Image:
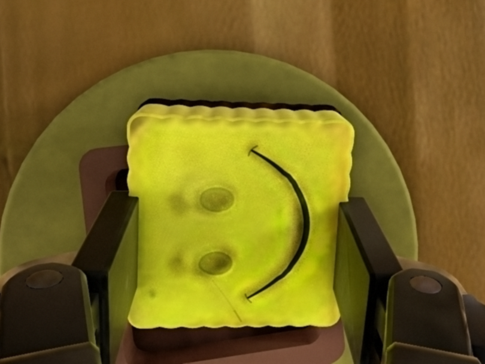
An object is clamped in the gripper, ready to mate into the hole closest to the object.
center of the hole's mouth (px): [215, 258]
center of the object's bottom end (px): [239, 198]
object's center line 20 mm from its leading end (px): [240, 225]
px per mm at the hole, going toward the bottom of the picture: 3.6
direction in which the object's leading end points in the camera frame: [-0.11, -0.19, 0.97]

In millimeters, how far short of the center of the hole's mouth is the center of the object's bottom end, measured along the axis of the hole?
Unclear from nearly end-on: about 0 to 16 mm. A look from the side would settle it.
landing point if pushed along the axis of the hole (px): [239, 195]
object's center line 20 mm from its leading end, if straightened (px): [239, 209]

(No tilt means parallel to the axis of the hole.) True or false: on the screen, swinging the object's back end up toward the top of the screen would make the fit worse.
False

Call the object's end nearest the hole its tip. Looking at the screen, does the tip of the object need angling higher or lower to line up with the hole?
Lower

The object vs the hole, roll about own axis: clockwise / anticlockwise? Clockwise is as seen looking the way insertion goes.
clockwise

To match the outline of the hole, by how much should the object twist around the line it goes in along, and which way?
Anticlockwise, 8°.

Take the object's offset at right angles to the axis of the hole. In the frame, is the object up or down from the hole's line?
It's up from the line in the frame.

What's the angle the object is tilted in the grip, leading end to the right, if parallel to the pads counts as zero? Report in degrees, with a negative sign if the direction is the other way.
0
